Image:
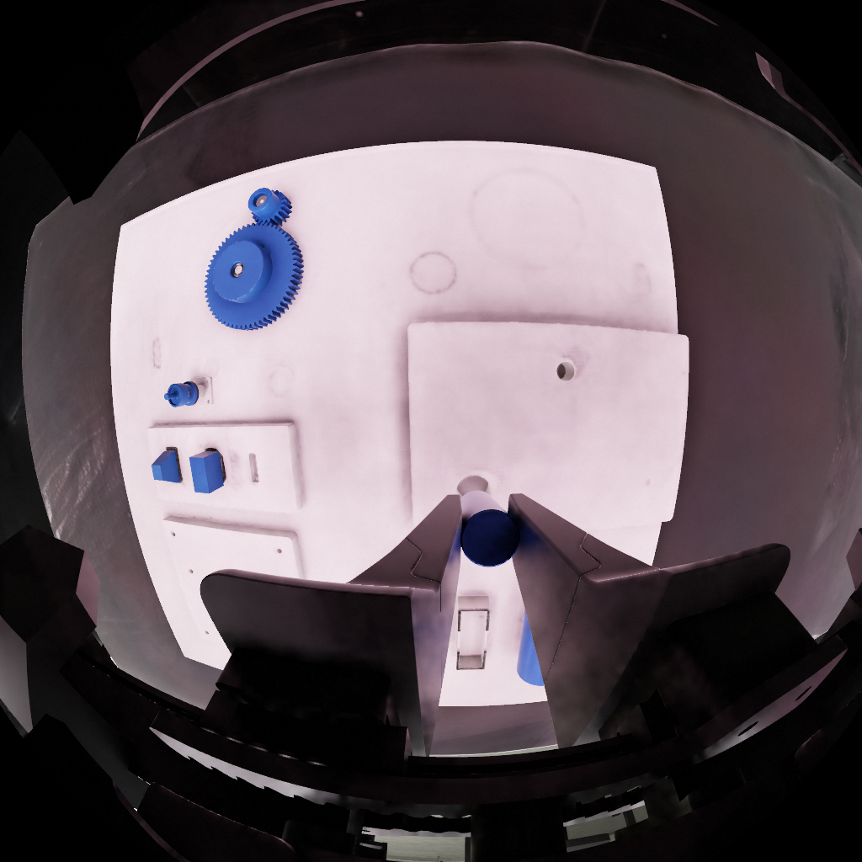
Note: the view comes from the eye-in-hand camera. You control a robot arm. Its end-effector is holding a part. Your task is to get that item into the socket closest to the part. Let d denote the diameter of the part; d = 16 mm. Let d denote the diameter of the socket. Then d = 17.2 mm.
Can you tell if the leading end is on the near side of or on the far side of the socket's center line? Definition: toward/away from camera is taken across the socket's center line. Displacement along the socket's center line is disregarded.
near side
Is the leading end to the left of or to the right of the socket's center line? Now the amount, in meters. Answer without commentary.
0.000 m
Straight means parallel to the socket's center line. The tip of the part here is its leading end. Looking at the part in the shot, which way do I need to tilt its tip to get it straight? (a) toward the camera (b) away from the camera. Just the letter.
a
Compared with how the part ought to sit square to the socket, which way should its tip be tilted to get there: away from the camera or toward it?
Toward it
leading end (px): (476, 509)
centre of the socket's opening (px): (473, 492)
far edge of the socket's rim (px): (476, 507)
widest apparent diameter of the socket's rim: 35 px
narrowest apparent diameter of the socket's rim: 33 px
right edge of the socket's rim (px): (490, 488)
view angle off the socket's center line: 20°
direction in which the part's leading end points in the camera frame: [0.05, 0.07, 1.00]
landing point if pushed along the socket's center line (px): (472, 484)
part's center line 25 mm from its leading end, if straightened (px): (481, 538)
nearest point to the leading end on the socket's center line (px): (478, 518)
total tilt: 14°
